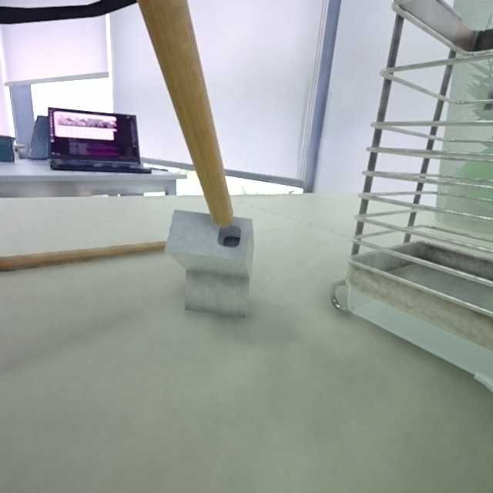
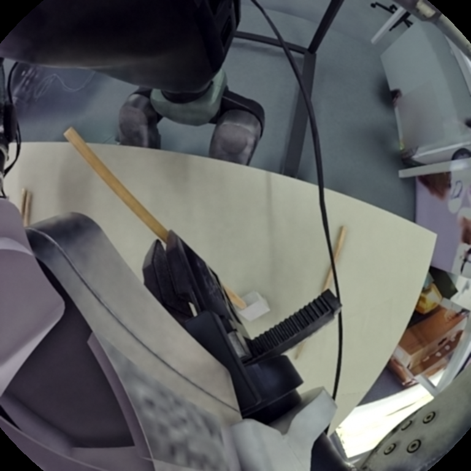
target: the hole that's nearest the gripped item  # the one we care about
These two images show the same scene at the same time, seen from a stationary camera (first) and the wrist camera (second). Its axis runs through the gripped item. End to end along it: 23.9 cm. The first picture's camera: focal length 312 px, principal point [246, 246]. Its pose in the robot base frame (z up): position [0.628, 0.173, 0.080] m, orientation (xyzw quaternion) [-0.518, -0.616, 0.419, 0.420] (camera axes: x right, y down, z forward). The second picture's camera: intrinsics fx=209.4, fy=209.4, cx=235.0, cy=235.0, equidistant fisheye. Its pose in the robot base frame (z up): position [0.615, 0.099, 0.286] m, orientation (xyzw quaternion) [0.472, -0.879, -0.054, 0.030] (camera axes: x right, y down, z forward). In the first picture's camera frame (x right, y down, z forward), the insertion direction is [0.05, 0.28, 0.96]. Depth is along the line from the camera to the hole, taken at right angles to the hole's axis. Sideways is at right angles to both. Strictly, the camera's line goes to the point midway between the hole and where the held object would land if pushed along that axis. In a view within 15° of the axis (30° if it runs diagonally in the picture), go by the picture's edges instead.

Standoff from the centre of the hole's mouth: 2.8 mm
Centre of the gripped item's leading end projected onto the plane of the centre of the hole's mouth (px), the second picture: [244, 306]
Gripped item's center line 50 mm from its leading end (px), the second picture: [228, 293]
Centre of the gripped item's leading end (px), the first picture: [223, 219]
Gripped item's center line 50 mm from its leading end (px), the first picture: [191, 104]
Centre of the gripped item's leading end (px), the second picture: [243, 305]
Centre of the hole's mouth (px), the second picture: [241, 304]
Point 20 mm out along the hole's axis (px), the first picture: [223, 216]
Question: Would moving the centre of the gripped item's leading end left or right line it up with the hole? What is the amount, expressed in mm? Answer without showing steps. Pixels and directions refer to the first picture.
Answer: 0.0 mm
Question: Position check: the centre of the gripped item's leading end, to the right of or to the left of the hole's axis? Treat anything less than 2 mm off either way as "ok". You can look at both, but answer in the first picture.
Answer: ok
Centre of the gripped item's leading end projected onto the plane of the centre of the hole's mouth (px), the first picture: [224, 221]
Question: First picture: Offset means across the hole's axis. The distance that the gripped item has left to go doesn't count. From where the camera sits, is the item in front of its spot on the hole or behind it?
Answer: behind
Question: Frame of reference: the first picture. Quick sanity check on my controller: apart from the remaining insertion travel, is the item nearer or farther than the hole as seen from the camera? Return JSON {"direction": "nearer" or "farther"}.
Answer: {"direction": "farther"}
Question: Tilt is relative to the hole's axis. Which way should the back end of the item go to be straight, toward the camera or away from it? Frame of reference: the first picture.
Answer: Toward the camera, by 12°.
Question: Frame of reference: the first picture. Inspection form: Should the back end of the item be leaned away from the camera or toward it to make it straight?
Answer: The back end should be leaned 12° toward the camera.
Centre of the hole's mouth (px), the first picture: [229, 236]
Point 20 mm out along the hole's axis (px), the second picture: [233, 297]
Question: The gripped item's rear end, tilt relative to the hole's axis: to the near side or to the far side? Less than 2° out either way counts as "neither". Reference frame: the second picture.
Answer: Near side
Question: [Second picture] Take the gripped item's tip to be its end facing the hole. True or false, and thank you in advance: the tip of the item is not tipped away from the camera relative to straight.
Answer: False
